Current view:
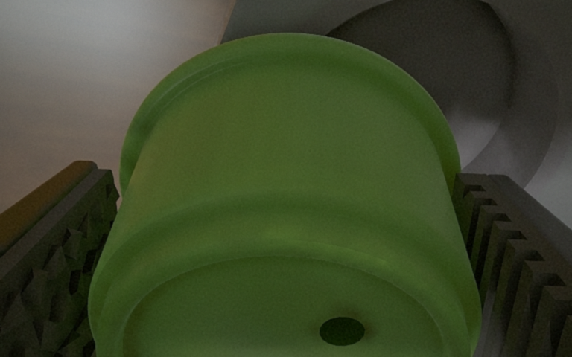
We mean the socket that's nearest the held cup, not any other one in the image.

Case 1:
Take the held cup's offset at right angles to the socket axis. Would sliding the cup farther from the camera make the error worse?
No
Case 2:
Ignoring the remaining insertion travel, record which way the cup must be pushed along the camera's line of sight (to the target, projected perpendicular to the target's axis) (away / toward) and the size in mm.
Away, 9.0 mm
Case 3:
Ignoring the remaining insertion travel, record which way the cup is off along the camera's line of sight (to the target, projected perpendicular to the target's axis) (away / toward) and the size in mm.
Toward, 9.0 mm
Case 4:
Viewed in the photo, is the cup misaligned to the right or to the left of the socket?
Left
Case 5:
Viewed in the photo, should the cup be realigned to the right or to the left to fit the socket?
Right
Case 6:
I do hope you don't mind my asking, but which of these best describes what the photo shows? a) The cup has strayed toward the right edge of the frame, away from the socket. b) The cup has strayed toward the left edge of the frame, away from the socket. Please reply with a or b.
b
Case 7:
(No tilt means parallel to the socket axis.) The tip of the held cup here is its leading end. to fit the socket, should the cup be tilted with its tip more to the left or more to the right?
left
